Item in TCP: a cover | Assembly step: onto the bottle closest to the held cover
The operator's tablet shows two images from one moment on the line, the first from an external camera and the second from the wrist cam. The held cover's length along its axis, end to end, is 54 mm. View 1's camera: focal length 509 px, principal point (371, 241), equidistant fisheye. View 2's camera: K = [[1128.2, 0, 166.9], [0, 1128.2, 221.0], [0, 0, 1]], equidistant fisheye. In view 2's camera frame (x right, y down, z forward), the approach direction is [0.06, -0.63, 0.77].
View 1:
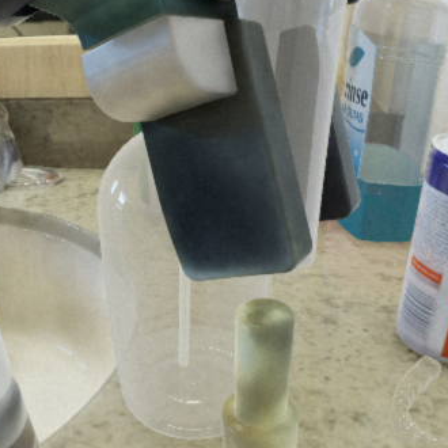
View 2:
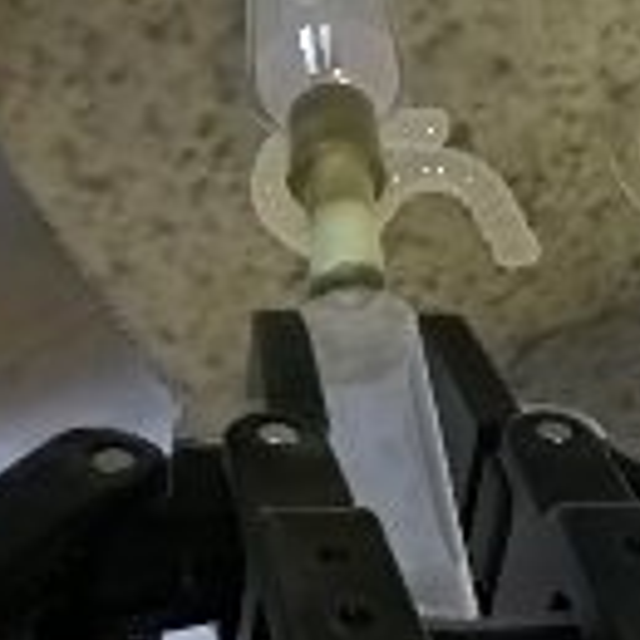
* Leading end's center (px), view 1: (258, 251)
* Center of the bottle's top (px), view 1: (265, 312)
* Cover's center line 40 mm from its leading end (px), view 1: (277, 26)
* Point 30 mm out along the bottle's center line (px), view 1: (275, 165)
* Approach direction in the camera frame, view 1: [-0.15, 0.89, 0.43]
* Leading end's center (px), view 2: (350, 339)
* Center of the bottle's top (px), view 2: (349, 288)
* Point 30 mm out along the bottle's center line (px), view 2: (360, 429)
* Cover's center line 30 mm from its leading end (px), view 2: (375, 492)
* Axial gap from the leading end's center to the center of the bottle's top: 13.3 mm
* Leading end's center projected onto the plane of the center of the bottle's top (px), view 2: (345, 280)
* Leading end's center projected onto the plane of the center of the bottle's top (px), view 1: (256, 311)
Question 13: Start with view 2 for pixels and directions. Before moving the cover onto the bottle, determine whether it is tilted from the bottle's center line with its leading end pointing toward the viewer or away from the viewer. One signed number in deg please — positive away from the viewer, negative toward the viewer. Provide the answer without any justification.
0.9
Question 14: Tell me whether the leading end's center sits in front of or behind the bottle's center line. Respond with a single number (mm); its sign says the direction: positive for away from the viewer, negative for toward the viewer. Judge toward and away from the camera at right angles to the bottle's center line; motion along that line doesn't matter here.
-1.9
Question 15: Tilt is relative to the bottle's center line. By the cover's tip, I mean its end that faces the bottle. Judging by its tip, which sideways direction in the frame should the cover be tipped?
Right
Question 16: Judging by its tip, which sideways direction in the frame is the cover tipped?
Left
